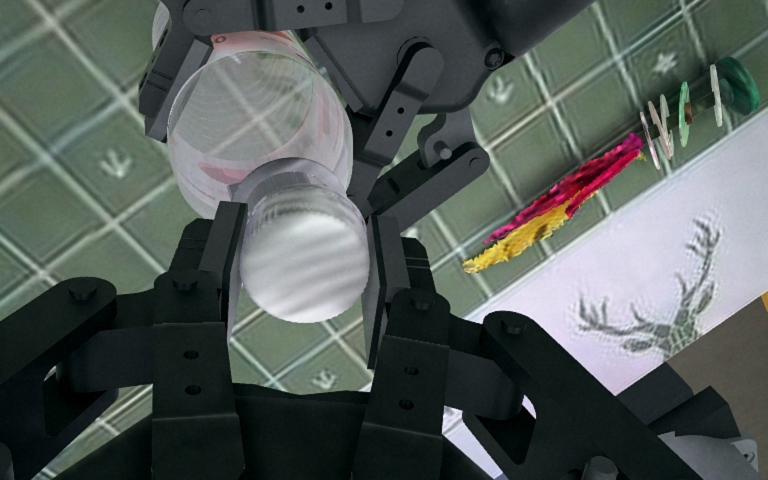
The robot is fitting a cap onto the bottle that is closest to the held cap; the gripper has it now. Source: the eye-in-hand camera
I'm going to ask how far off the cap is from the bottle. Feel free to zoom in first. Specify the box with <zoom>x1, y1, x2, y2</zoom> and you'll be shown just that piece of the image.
<zoom>160, 110, 410, 360</zoom>
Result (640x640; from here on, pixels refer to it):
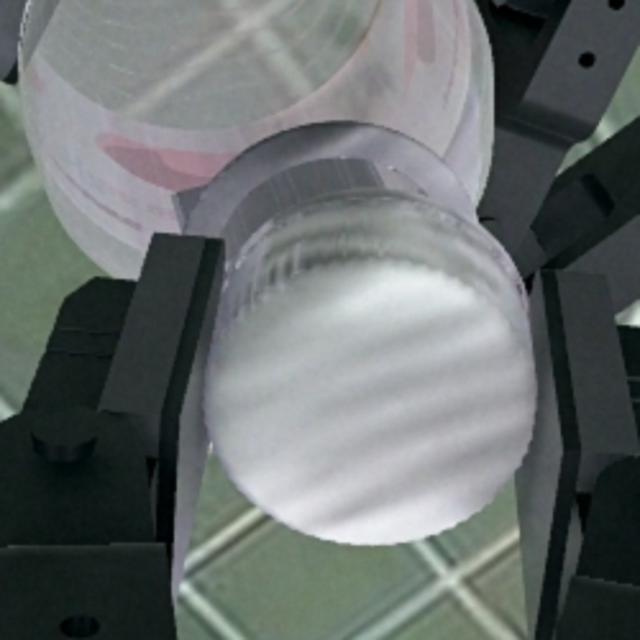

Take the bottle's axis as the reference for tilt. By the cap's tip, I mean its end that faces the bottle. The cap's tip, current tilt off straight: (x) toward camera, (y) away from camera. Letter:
y

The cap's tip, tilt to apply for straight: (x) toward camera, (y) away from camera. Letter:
x

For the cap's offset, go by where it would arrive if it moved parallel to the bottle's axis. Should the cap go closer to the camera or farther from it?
Farther

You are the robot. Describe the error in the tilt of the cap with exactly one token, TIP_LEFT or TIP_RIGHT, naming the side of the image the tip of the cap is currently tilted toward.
TIP_RIGHT

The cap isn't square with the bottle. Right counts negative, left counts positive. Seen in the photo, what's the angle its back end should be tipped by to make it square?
-12°

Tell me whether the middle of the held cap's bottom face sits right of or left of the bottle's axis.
Right
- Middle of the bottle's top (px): [332, 268]
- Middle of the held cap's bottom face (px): [374, 329]
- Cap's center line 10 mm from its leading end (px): [372, 380]
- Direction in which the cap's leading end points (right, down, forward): [-0.07, -0.48, 0.87]
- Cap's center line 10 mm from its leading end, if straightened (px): [394, 379]
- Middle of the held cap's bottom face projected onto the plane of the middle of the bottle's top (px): [338, 243]
